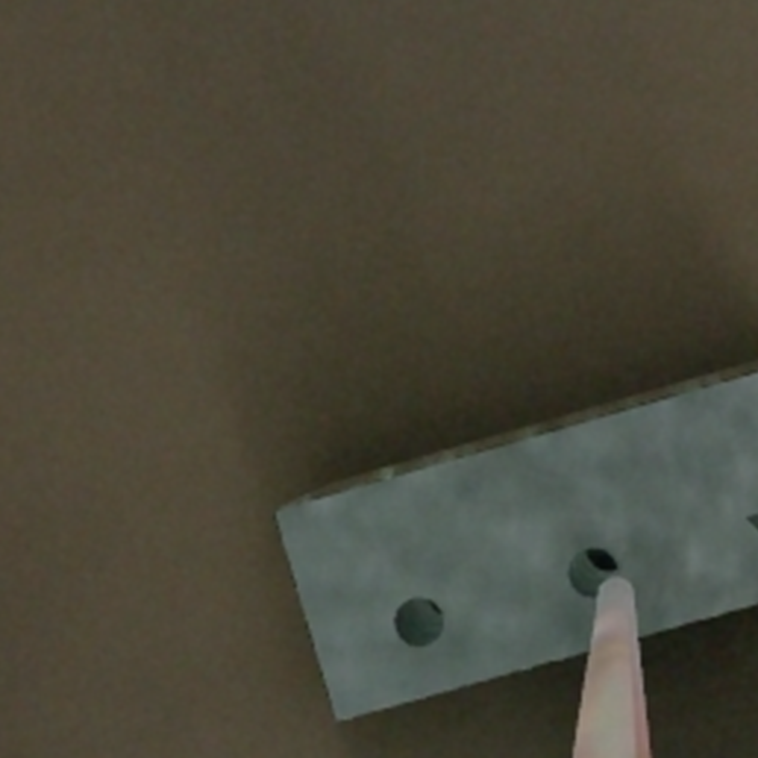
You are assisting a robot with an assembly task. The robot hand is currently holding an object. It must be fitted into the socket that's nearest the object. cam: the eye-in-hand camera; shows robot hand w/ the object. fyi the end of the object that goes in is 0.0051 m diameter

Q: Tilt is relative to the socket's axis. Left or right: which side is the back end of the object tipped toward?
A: Right
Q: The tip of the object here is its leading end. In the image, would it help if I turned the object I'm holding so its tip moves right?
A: Yes
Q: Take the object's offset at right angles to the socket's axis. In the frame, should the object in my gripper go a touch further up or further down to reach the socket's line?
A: up
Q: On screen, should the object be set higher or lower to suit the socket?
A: higher
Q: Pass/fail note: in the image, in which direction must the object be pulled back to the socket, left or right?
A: Left
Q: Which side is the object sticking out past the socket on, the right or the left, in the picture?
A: right
